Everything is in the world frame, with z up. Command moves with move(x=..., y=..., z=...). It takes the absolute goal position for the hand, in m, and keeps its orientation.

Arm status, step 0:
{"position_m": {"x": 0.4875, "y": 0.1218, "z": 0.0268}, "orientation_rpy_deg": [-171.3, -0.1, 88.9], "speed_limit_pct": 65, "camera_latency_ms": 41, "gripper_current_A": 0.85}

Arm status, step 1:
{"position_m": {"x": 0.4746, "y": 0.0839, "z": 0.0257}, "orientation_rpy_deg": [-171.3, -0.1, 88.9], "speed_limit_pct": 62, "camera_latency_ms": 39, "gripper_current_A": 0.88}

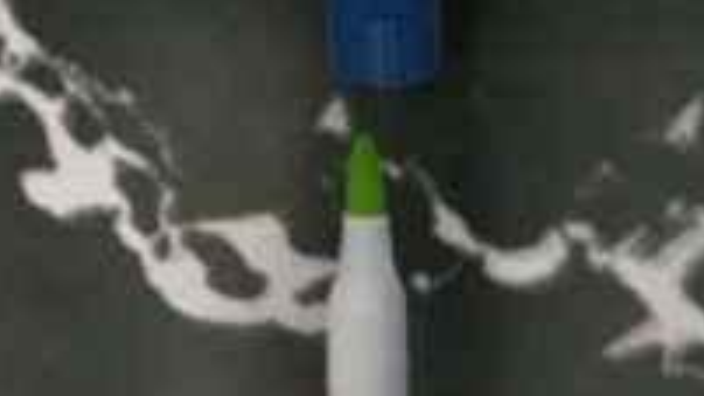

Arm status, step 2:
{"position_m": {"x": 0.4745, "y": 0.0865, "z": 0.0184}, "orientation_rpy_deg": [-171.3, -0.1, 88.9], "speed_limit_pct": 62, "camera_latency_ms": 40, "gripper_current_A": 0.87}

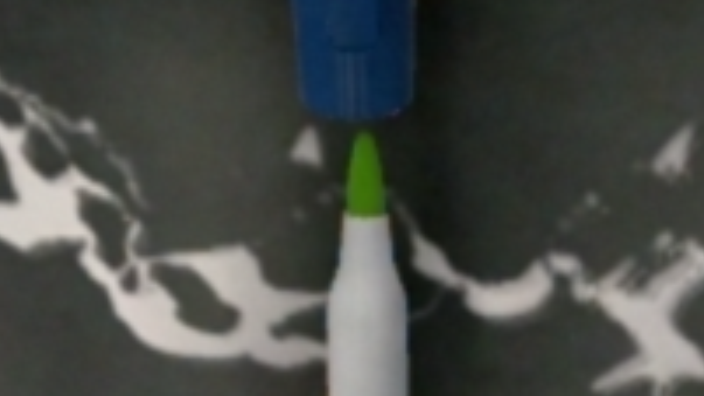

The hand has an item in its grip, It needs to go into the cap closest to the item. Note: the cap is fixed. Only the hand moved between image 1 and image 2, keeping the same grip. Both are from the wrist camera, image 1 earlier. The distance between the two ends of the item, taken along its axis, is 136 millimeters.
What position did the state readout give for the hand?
{"x": 0.4745, "y": 0.0865, "z": 0.0184}

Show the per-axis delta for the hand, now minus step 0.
{"x": -0.0130, "y": -0.0353, "z": -0.0084}
